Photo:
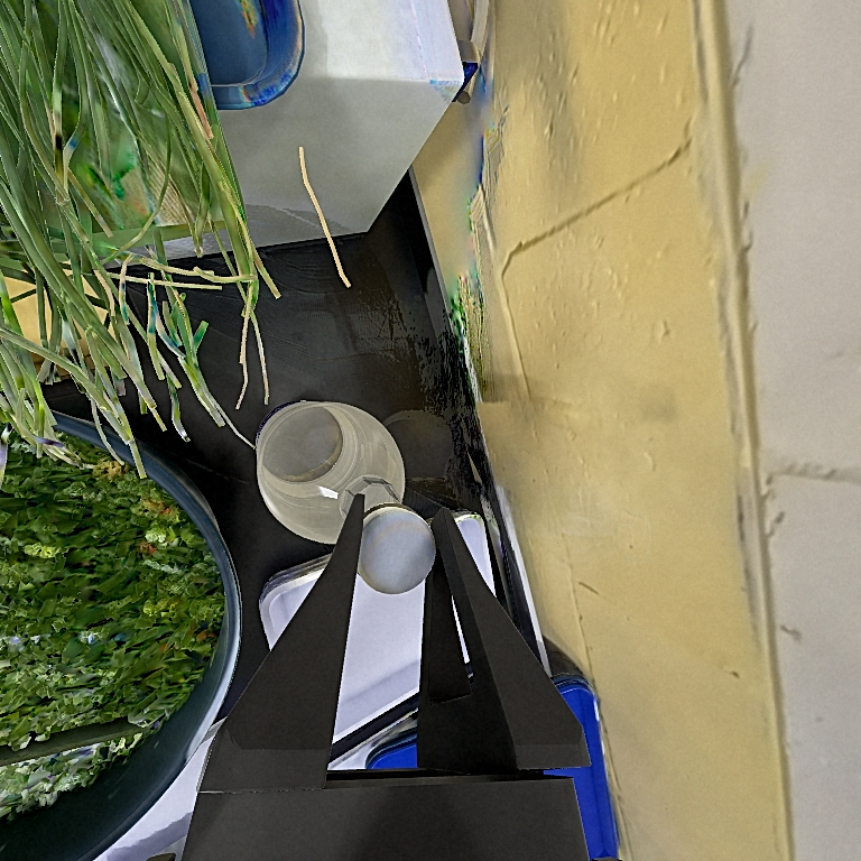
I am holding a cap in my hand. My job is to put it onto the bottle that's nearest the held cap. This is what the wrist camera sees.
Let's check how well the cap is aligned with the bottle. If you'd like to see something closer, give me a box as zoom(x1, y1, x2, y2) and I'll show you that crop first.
zoom(320, 460, 470, 610)
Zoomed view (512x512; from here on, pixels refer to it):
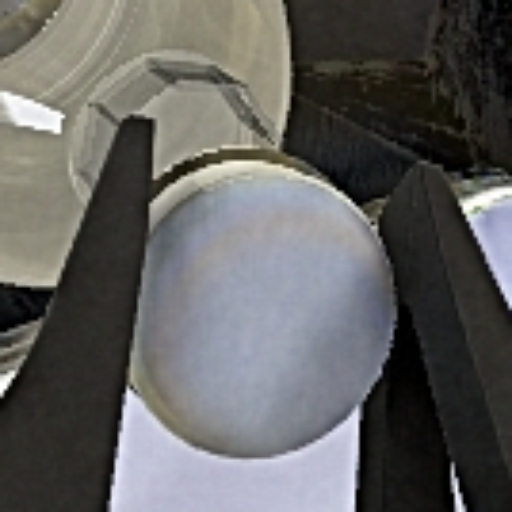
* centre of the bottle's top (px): [196, 170]
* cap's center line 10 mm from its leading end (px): [251, 300]
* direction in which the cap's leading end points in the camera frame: [-0.27, 0.14, 0.95]
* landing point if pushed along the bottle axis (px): [190, 234]
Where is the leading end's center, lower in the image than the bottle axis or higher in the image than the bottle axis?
lower
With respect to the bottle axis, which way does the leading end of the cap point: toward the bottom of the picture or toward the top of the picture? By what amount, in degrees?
down, 13°
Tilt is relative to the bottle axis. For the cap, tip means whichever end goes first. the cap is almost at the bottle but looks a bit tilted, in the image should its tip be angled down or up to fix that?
its tip should be angled up.
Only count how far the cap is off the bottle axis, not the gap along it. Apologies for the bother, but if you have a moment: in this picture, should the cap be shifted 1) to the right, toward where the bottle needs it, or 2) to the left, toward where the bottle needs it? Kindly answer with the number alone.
1
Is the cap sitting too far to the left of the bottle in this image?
Yes
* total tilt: 16°
